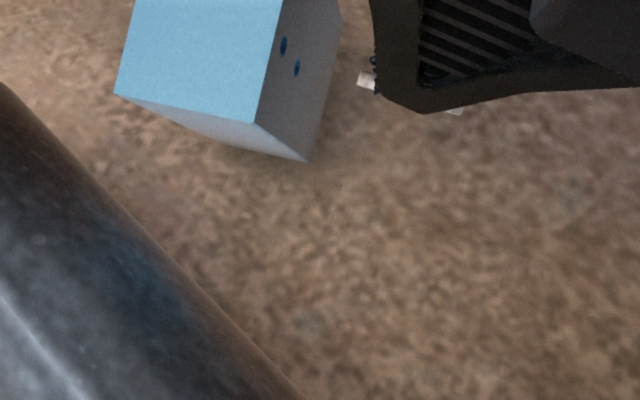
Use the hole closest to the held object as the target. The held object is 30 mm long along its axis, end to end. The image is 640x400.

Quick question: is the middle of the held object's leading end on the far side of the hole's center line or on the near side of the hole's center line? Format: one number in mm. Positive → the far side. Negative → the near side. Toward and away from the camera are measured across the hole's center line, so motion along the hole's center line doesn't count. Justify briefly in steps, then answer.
Leading end at (358, 76), hole at (297, 67)
Gap along the axis ≈ 16.8 mm
Pushed straight in, it lands at (299, 65)
Its miss has a component of 1.8 px to the far side
Scale that way ≈ 0.88 px/mm
Offset = 1.8 / 0.88 = 2.0 mm
So: 2.0
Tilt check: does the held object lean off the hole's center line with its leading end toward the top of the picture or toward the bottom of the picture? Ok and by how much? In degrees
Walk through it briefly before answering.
Leading end at (358, 76)
20 mm back along its center line: (428, 97)
If it were straight, that would be at (431, 91)
The difference has a component of 7.2 px toward the bottom of the picture
At about 3.81 px/mm, that's 7.2 / 3.81 = 1.9 mm
Its tail end leans asin(1.9 / 20) = 5° that way, so its leading end points toward the top of the picture
So: Up, 5°
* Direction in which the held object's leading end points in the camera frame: [-0.96, -0.29, 0.00]
